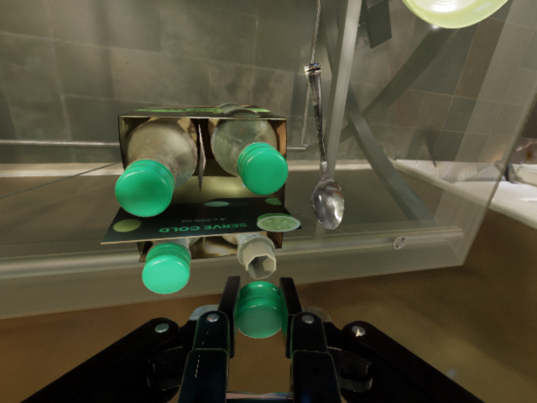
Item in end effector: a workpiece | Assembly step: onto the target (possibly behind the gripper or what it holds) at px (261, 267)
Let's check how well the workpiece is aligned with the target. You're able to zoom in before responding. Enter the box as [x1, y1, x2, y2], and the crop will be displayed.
[190, 230, 300, 340]
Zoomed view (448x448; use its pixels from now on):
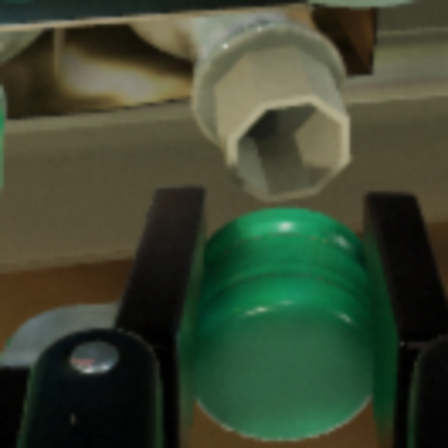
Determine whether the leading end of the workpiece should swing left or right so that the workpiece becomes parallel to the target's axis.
left
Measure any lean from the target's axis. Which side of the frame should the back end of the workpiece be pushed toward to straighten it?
Right
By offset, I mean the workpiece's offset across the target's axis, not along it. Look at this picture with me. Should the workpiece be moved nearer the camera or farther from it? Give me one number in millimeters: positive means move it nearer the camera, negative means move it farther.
+6.2 mm
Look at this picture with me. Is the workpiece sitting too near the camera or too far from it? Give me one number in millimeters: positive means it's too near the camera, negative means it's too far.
-6.2 mm
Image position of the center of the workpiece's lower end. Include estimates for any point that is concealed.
(283, 275)
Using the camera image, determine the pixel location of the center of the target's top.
(289, 150)
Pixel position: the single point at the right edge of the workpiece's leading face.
(371, 258)
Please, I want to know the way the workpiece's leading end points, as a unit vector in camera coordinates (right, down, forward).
[-0.03, -0.42, 0.91]
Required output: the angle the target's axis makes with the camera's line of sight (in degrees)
40
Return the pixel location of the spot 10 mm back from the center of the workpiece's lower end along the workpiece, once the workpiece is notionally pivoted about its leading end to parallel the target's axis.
(298, 330)
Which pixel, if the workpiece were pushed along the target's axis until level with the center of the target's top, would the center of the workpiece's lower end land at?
(260, 194)
